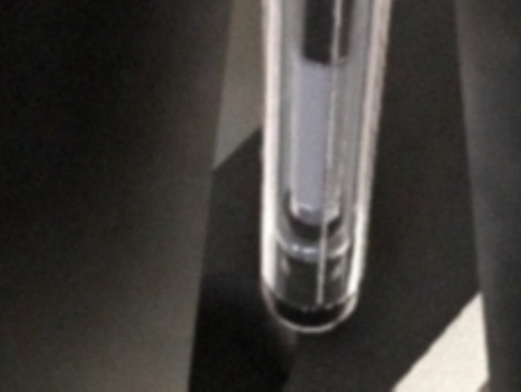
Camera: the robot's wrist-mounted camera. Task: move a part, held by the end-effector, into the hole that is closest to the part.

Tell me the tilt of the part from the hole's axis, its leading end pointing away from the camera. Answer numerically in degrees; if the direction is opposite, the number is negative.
-5
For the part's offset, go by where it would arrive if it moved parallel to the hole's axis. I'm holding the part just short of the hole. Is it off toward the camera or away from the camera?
It's off away from the camera.
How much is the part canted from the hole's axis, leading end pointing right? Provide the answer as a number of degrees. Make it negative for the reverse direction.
1
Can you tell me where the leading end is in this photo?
(310, 291)
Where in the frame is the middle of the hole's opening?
(223, 344)
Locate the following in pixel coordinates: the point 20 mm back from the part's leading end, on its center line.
(317, 165)
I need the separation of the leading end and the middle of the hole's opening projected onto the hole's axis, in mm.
2
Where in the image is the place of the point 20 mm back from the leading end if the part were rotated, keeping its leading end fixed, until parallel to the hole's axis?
(321, 186)
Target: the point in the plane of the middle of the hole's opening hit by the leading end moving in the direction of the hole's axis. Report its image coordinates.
(310, 300)
